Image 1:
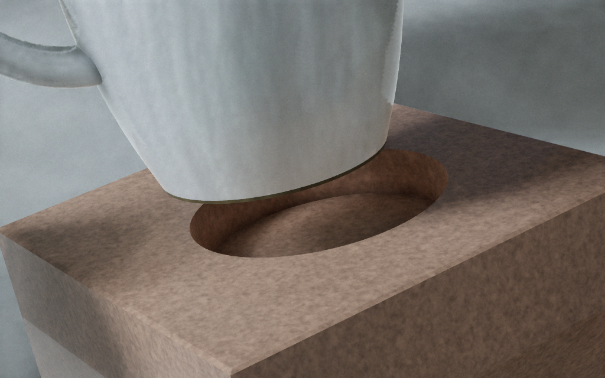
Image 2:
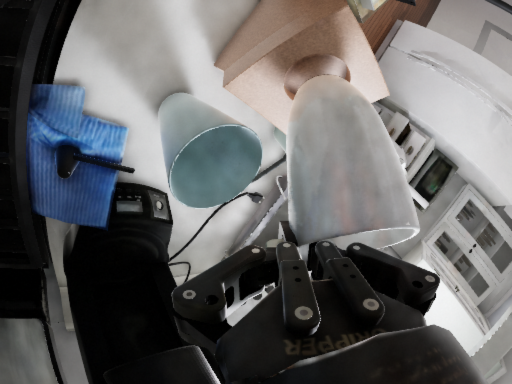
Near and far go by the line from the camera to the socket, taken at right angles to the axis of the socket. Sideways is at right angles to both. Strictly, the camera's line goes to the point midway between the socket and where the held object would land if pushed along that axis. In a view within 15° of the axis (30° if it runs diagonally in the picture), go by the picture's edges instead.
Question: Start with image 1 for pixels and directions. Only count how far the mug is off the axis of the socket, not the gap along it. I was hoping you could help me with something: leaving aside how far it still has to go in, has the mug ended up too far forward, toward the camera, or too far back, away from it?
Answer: forward
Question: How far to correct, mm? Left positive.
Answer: -9.0 mm
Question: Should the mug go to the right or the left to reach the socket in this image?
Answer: The right
